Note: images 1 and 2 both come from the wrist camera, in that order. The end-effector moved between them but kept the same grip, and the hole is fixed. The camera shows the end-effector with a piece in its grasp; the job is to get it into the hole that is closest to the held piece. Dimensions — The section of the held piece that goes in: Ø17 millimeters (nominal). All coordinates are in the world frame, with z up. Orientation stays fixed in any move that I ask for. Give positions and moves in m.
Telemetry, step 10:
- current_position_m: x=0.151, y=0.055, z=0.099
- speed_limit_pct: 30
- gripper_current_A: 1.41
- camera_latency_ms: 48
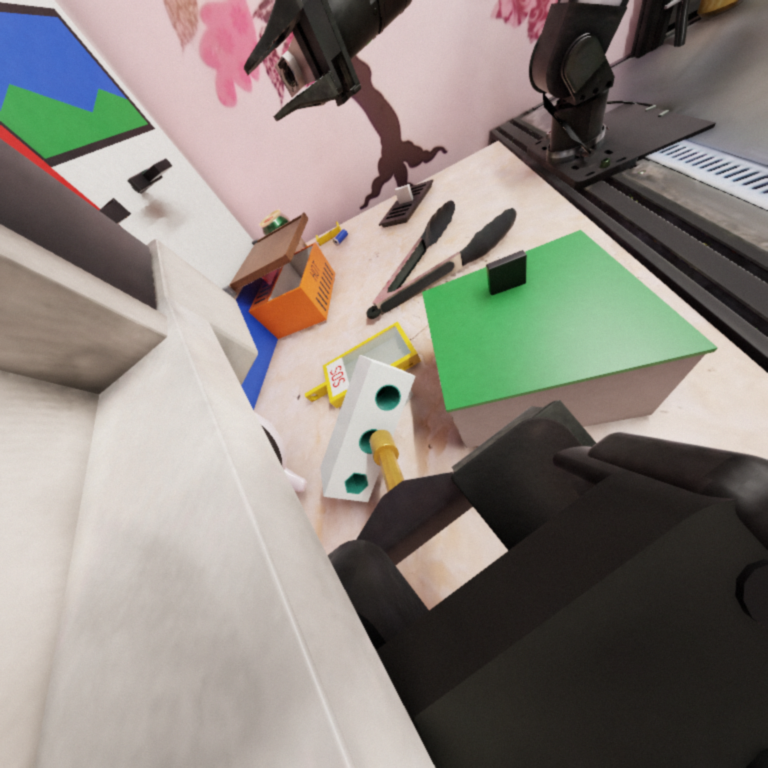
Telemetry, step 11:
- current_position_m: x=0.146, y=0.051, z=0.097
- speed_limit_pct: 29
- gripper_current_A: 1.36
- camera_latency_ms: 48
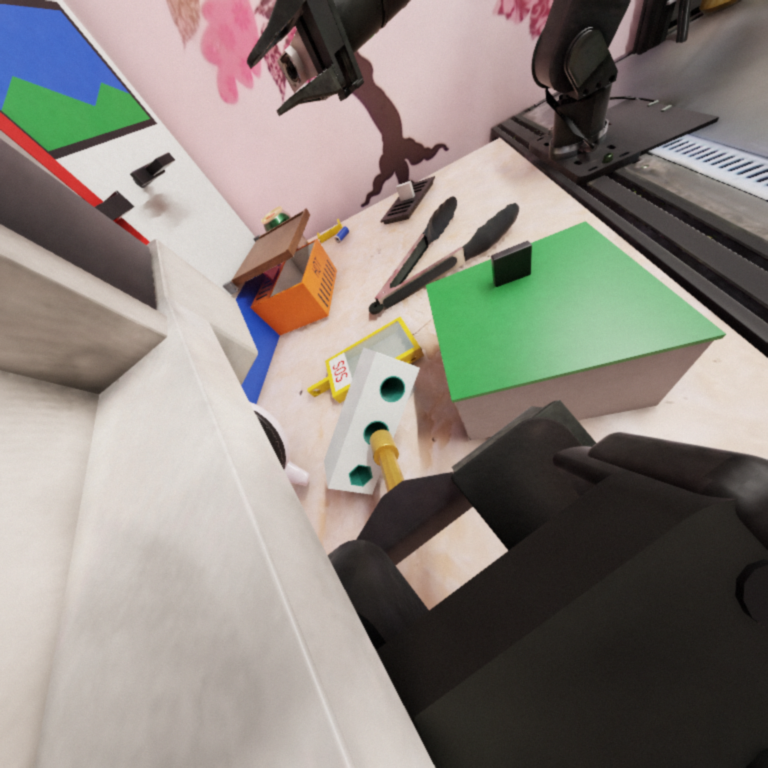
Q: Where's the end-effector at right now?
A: x=0.146, y=0.051, z=0.097
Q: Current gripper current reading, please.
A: 1.36 A
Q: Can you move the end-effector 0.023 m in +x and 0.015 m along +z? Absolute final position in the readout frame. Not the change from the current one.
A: x=0.169, y=0.051, z=0.112
